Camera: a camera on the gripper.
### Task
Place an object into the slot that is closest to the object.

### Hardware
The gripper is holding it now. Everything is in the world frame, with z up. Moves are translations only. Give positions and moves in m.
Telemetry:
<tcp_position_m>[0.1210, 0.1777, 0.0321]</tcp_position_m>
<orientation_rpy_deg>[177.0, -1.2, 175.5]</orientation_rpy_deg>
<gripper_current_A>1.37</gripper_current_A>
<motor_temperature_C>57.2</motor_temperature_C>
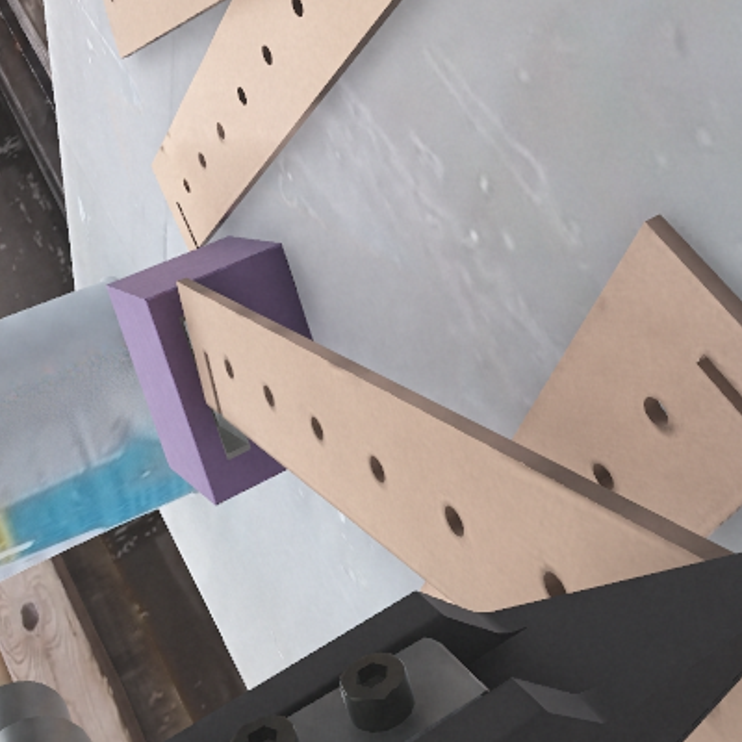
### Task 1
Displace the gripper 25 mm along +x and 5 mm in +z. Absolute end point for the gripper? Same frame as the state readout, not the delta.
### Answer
[0.1460, 0.1777, 0.0371]
